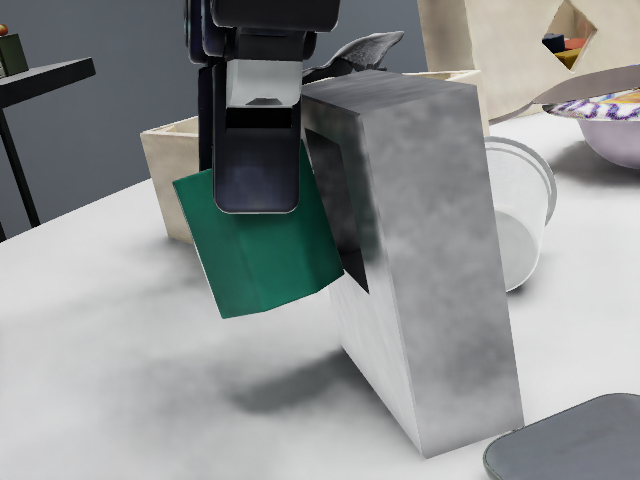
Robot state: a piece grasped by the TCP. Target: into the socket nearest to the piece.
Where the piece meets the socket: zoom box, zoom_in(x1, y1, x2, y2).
zoom_in(110, 60, 420, 370)
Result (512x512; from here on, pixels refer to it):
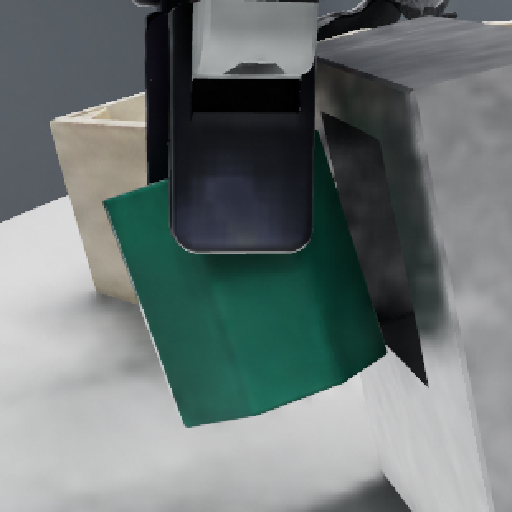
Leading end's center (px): (345, 241)
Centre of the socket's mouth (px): (372, 242)
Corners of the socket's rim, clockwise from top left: (320, 110), (379, 139), (429, 389), (366, 324)
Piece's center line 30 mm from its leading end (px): (181, 296)
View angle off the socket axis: 77.7°
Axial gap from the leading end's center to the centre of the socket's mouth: 2.6 mm
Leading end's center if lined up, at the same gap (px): (357, 246)
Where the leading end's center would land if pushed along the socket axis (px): (359, 237)
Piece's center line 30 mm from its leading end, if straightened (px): (178, 286)

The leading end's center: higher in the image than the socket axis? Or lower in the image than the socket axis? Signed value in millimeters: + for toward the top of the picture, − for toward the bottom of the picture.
+1.3

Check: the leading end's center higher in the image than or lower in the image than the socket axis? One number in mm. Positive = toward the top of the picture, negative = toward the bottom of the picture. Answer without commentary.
+1.3

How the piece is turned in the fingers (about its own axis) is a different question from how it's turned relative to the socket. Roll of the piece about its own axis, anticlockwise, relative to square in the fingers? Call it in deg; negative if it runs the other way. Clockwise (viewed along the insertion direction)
+6.5

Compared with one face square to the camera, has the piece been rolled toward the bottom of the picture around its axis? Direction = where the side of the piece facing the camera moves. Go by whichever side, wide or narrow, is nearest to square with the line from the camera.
Yes

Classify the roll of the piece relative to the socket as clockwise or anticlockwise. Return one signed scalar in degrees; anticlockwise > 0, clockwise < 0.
+10.9

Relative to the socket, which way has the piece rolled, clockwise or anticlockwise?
Anticlockwise

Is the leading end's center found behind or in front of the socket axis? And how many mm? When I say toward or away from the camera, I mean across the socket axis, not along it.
Behind, 9.0 mm
